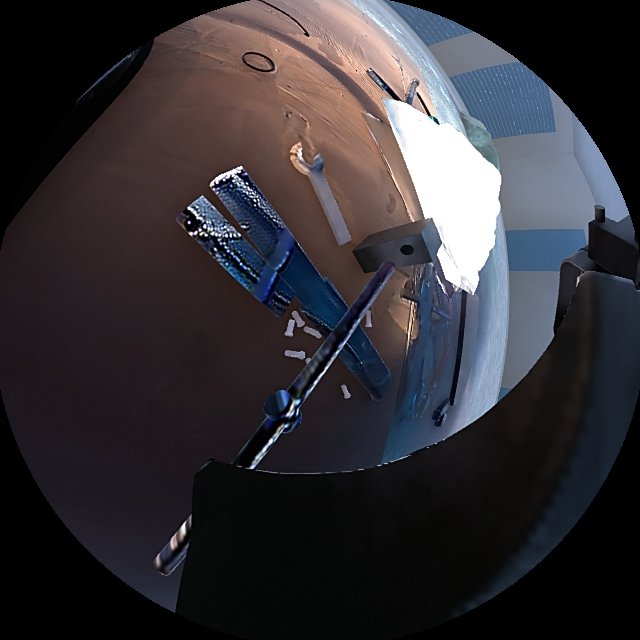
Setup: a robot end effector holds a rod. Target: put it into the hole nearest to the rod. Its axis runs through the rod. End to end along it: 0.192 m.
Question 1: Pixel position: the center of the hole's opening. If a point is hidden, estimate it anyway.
(407, 249)

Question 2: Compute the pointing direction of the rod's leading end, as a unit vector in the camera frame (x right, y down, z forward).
[0.54, -0.67, 0.51]

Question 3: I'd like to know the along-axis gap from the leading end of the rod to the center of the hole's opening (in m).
0.0206 m

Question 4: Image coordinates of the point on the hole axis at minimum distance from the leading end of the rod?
(395, 265)

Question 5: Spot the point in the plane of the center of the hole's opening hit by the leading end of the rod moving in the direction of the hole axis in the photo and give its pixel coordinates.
(400, 249)

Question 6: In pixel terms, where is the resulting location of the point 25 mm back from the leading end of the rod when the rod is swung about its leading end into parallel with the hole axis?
(370, 290)

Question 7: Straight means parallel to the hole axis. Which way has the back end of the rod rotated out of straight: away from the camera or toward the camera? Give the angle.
Toward the camera, 3.0°

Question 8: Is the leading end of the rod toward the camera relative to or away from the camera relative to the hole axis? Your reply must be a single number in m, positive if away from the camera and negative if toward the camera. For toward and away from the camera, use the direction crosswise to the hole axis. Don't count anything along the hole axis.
0.0032

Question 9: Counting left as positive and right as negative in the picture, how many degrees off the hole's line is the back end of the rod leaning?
-2.5°
